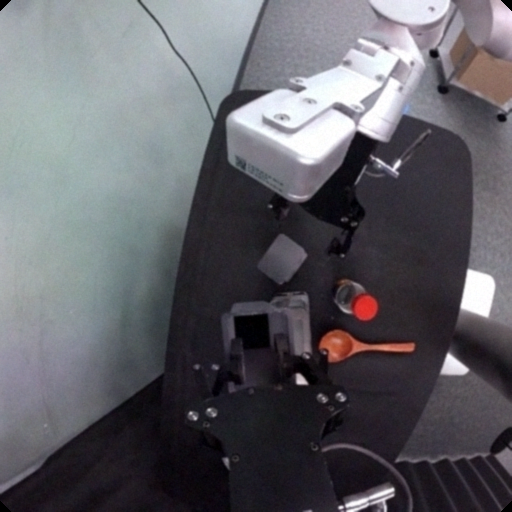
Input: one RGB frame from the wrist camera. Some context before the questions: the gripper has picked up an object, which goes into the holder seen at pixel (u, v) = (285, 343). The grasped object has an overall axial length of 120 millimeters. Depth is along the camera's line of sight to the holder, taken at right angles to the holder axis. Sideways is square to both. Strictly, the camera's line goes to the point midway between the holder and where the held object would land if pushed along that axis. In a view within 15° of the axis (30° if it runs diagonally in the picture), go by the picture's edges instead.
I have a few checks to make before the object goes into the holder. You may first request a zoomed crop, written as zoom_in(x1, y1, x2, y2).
zoom_in(140, 240, 340, 440)
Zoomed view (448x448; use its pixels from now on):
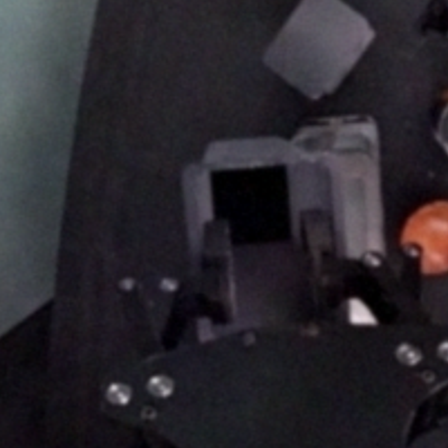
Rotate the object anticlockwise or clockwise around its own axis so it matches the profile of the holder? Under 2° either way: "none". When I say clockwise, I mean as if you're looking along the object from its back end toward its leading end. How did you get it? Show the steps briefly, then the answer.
Across its leading end, its midline runs from x=209, y=195 to x=289, y=188
Matched to the holder, that would run from x=209, y=195 to x=289, y=188
So it's rolled about 0°
Answer: none
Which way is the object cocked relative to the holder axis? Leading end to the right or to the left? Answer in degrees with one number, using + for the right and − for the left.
-12
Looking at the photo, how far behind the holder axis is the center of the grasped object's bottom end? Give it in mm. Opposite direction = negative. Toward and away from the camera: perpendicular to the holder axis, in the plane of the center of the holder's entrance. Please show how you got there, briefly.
Leading end at x=249, y=192, holder at x=324, y=232
Gap along the axis ≈ 7.7 mm
Pushed straight in, it lands at x=252, y=189
Its miss has a component of 7.2 px toward the viewer
Scale that way ≈ 1.73 px/mm
Offset = 7.2 / 1.73 = 4.2 mm
Answer: -4.2
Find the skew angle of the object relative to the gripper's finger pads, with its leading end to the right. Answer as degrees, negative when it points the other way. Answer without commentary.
-2
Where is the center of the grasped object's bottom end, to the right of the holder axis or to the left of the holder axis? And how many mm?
Left, 46.0 mm
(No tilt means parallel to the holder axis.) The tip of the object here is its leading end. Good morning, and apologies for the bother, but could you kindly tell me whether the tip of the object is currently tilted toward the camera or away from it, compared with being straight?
Away
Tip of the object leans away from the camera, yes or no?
Yes
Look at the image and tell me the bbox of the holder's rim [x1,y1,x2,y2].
[278, 175, 368, 284]
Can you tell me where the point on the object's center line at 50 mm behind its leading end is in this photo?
x=255, y=211
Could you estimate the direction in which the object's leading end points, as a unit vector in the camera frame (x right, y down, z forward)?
[-0.07, 0.11, 0.99]
